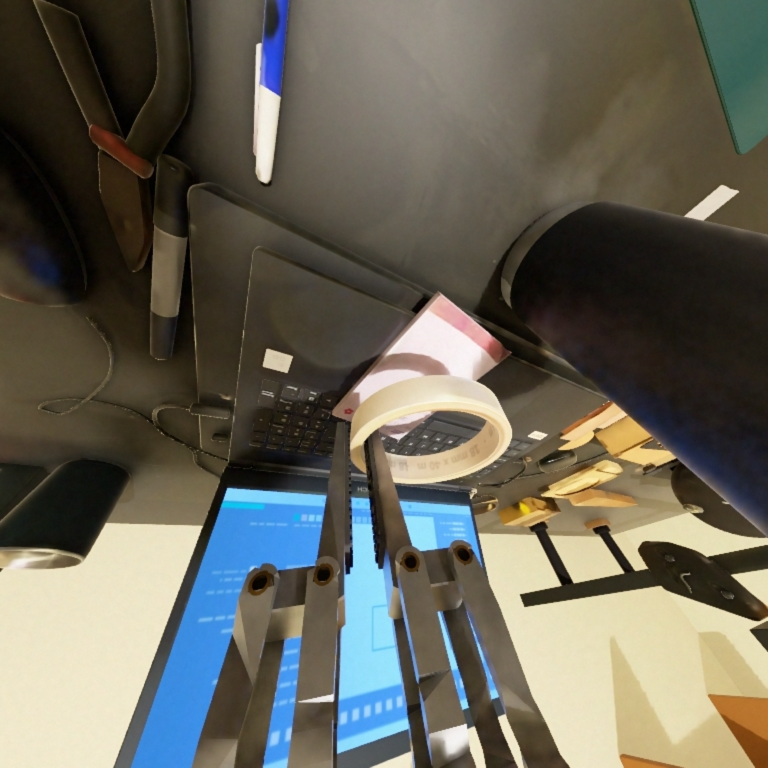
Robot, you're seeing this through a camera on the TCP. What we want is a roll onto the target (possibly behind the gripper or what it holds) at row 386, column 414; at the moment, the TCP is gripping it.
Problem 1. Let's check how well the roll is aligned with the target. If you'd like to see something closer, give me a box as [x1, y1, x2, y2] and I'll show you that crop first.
[190, 170, 580, 560]
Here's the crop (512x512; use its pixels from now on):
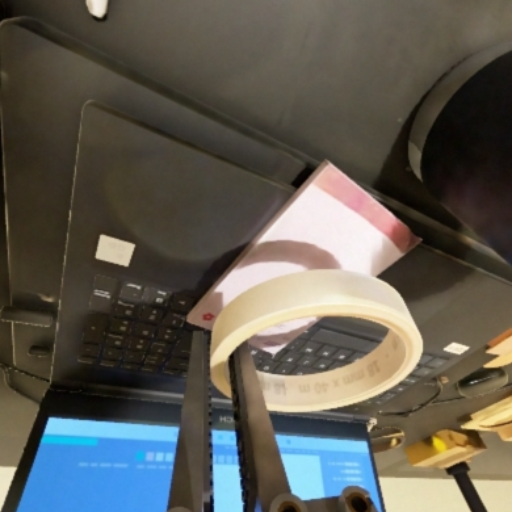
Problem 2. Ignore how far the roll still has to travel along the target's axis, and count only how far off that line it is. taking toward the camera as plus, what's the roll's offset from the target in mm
+12.5 mm
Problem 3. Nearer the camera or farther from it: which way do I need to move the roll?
Farther from it.
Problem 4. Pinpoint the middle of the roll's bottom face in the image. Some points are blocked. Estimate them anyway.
(306, 336)
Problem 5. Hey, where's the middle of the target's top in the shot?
(295, 284)
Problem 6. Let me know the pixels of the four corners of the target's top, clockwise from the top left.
(330, 160), (423, 241), (275, 354), (183, 322)
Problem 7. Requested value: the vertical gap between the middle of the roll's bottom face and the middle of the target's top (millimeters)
49.5
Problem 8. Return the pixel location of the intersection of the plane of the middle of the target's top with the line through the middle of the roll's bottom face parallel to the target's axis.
(288, 272)
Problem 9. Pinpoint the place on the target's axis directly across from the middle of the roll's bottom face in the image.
(313, 348)
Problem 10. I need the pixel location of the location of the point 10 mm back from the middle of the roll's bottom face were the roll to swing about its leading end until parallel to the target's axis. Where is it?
(311, 352)
